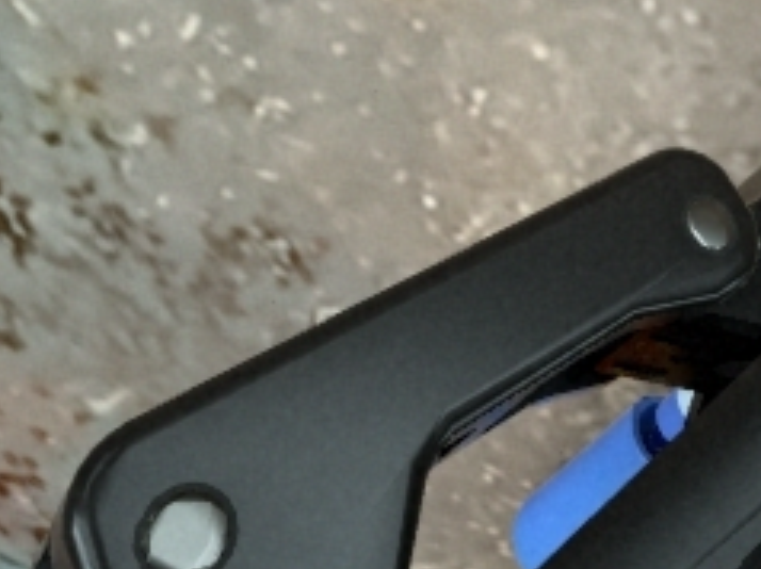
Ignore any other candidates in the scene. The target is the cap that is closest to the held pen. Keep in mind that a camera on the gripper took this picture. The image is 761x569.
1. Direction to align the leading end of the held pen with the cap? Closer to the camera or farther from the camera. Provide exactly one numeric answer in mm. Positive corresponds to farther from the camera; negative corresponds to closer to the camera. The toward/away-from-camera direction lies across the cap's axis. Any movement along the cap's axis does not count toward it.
7.6
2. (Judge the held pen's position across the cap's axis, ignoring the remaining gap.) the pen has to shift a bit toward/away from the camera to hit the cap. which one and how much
away, 7.6 mm
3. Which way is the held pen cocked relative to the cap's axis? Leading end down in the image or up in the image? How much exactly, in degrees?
0°
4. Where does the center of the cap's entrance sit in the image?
(667, 436)
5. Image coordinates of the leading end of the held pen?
(653, 445)
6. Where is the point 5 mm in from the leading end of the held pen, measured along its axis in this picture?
(670, 429)
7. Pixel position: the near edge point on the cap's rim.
(649, 454)
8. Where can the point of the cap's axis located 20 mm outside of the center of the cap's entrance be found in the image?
(738, 368)
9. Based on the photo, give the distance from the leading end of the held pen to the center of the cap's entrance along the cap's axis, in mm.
3.5
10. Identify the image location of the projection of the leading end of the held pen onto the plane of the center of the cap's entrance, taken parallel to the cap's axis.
(641, 457)
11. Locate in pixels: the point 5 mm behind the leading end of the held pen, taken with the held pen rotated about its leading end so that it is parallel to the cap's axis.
(671, 428)
